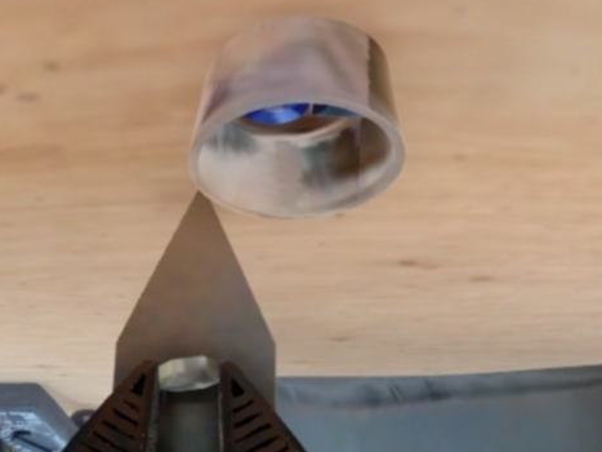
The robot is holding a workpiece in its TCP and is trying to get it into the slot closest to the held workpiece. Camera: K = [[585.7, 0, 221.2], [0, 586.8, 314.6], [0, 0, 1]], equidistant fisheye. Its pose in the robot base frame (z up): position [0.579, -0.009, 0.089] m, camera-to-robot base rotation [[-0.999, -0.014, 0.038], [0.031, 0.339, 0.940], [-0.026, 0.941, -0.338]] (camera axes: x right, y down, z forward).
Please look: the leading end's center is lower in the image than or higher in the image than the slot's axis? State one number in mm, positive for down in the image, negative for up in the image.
0

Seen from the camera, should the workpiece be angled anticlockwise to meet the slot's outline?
No

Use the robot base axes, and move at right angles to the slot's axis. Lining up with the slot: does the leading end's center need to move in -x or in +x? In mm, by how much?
0 mm

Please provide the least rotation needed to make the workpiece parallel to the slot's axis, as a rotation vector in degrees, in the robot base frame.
[3, 0, 4]

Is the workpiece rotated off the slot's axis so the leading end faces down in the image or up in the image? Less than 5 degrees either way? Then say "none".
none

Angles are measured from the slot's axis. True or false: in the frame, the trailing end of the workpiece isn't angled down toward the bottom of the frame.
False

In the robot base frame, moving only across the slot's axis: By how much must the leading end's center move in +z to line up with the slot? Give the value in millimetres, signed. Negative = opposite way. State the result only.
0

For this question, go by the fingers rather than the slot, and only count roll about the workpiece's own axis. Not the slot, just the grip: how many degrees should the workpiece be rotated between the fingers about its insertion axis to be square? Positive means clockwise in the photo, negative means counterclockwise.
9°

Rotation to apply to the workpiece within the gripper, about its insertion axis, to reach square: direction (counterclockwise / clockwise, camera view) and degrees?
clockwise, 9°

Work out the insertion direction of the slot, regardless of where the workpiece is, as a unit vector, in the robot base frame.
[0.00, 1.00, 0.00]

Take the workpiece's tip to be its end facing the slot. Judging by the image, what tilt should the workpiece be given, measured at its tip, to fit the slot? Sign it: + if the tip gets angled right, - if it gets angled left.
4°

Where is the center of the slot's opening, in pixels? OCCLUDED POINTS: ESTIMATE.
[193, 388]

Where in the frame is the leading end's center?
[189, 379]

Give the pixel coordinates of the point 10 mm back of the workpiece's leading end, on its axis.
[188, 370]

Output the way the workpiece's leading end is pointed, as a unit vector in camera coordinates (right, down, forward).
[-0.03, 0.29, 0.96]

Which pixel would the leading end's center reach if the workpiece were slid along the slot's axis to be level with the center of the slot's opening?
[192, 387]
